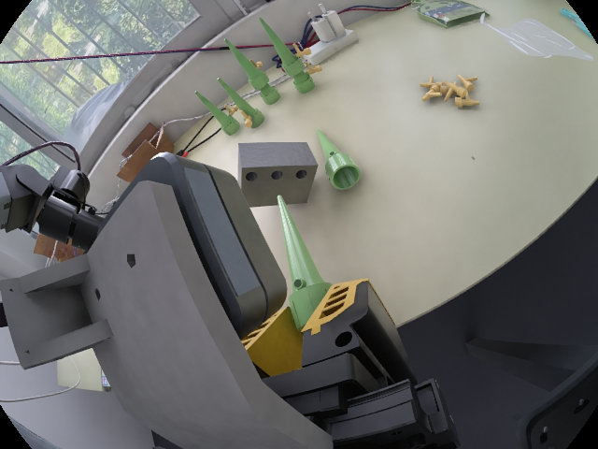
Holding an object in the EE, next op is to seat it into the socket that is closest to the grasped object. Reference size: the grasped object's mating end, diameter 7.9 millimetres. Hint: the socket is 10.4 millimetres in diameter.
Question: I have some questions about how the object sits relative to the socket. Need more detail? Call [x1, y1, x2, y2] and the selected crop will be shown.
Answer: [220, 120, 320, 220]
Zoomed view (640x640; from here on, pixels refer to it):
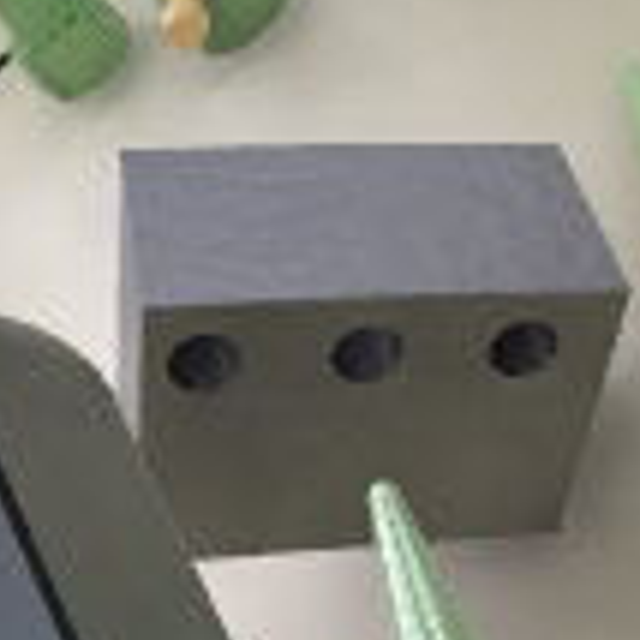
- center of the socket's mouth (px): (367, 355)
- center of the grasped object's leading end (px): (381, 486)
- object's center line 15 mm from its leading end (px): (409, 575)
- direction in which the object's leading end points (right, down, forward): [-0.28, -0.79, 0.55]
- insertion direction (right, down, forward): [-0.25, -0.79, 0.56]
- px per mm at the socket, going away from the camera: 5.3
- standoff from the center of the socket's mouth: 25.7 mm
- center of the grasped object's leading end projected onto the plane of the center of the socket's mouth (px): (343, 353)
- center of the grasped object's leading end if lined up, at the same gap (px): (406, 487)
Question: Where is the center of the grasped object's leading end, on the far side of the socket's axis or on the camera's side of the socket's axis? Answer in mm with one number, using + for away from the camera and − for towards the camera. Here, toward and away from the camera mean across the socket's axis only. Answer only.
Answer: -1.6
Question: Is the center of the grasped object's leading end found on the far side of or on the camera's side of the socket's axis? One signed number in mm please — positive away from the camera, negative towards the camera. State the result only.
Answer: -1.6
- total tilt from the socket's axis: 1 deg
